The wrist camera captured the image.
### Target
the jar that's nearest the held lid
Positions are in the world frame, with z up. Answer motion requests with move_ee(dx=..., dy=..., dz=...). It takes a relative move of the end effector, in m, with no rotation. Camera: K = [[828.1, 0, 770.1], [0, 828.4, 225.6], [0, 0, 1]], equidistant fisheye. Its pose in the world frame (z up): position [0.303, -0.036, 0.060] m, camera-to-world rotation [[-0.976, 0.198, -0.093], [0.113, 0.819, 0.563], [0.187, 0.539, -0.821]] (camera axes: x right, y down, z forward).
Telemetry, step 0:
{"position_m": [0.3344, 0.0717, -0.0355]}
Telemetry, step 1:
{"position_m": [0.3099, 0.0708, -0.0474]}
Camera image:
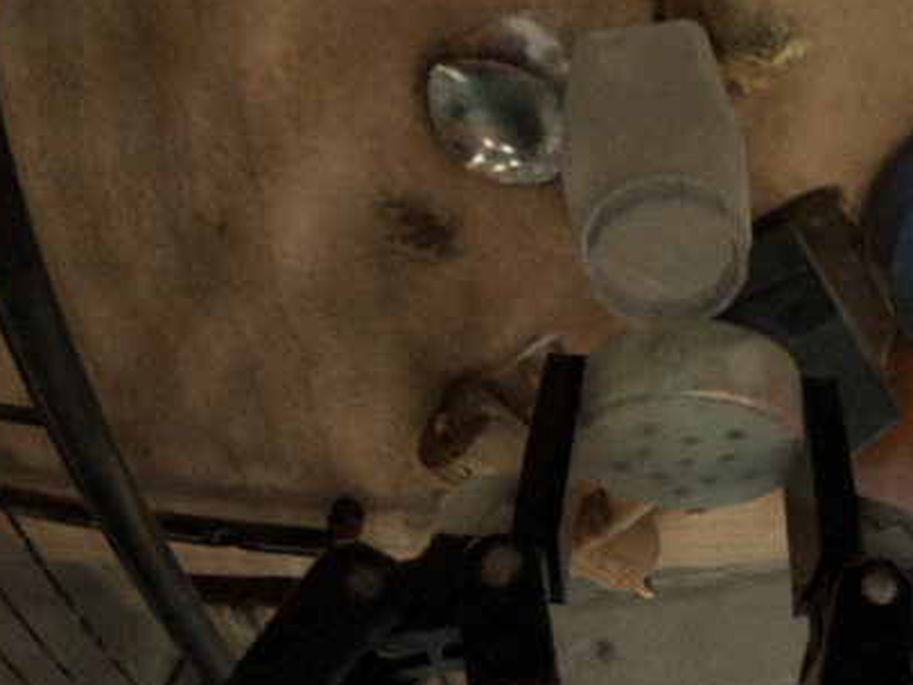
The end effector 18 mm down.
move_ee(dx=0.0000, dy=0.0000, dz=-0.0180)

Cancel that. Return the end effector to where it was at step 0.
move_ee(dx=0.0245, dy=0.0009, dz=0.0119)
